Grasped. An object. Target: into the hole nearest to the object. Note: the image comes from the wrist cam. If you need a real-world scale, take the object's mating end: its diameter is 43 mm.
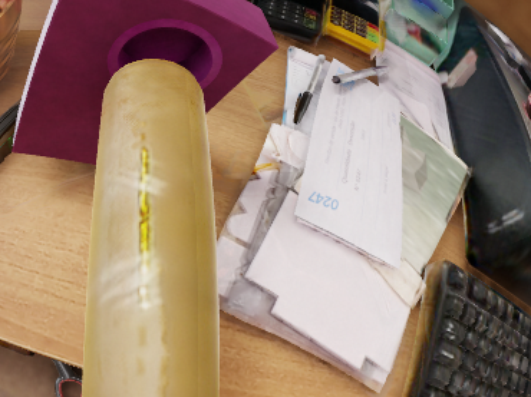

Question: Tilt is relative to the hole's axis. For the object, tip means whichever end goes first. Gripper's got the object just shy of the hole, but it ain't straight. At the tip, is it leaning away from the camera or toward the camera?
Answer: Away
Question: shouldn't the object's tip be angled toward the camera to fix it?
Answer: yes
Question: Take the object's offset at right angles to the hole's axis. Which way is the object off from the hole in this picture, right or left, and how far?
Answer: Left, 6.8 mm
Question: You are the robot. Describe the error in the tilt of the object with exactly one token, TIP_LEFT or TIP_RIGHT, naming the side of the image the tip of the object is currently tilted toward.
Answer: TIP_RIGHT
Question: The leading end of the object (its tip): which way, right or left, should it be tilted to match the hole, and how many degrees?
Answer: Left, 3°
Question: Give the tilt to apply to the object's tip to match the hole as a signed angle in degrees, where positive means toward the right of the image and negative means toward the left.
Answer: -3°
